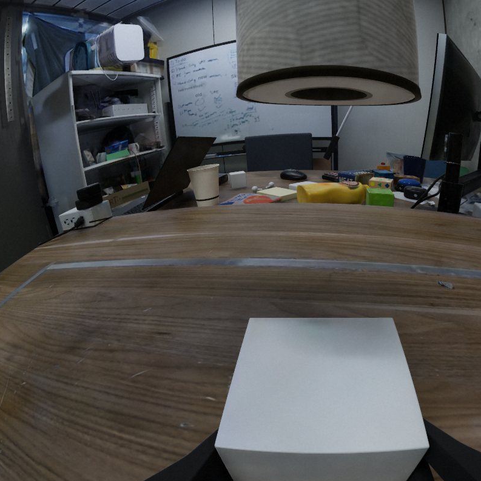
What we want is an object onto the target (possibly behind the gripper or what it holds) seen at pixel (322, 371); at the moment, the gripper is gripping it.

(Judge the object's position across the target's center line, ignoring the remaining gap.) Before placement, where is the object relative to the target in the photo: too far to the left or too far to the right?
It's too far to the right.
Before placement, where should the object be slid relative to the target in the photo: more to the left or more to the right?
It should be slid more to the left.
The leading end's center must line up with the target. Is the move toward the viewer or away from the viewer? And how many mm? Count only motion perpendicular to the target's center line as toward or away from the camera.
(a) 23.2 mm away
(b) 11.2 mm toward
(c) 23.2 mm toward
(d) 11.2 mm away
b
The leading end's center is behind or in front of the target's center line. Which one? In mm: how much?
behind, 11.2 mm
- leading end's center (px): (328, 94)
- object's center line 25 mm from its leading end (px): (325, 15)
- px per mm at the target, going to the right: 2.8
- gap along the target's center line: 88.3 mm
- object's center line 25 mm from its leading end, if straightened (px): (324, 13)
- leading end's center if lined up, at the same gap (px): (322, 89)
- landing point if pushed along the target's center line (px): (327, 350)
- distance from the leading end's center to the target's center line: 11.3 mm
